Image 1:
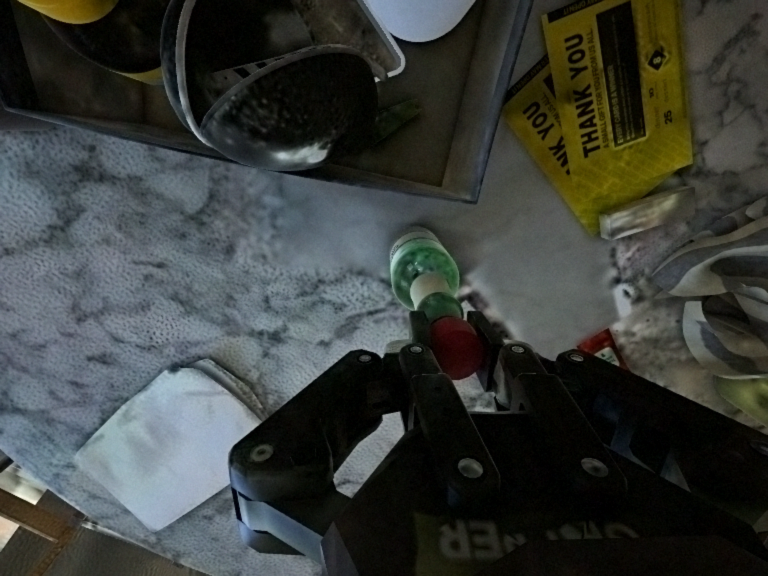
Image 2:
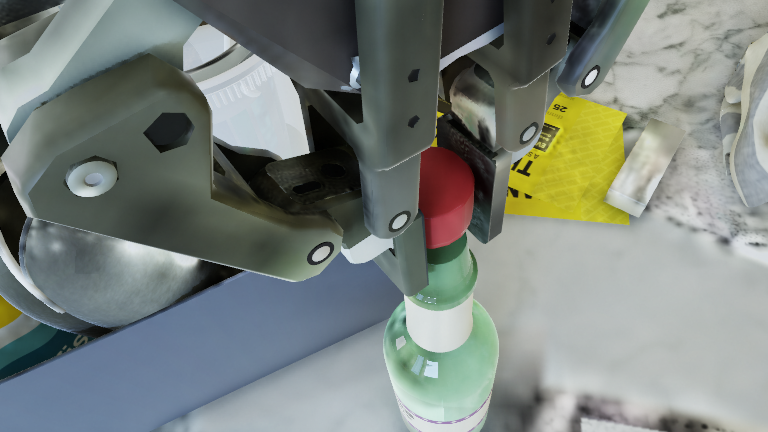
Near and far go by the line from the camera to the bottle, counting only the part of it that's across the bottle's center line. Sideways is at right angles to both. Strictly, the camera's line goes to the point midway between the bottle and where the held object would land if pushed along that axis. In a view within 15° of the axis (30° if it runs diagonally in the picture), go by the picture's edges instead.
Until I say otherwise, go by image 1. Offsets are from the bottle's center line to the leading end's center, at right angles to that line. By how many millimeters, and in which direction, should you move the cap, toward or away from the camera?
1.8 mm away from the camera
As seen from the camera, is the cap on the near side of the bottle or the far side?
near
